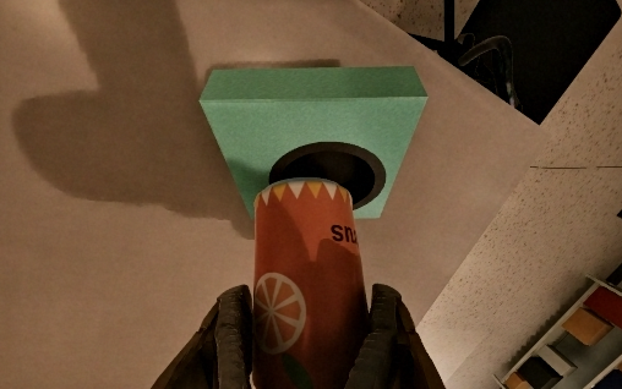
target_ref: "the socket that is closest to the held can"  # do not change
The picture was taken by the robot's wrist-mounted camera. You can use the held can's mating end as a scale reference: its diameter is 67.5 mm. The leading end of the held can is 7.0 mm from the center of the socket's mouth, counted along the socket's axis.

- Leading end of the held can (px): (302, 193)
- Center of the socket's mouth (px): (327, 185)
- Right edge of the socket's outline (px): (374, 184)
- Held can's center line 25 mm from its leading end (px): (304, 227)
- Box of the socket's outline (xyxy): [279, 150, 374, 209]
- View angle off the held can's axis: 68 degrees
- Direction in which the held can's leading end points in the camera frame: [-0.08, -0.92, 0.38]
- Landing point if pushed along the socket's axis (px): (302, 185)

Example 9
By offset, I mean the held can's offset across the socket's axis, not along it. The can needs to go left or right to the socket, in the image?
Right

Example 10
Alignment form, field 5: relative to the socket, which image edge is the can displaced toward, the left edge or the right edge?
Left edge

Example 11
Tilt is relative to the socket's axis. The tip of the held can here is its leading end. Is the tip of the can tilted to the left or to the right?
The tip is tilted to the left.

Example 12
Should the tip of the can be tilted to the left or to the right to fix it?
The tip should be tilted to the right.

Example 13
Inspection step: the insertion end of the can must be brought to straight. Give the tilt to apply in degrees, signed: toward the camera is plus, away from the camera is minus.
-14°

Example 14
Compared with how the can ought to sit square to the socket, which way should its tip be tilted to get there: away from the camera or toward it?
Away from the camera

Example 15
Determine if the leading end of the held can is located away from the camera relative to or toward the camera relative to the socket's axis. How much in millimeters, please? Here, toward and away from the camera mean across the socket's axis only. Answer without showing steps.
0.2 mm away
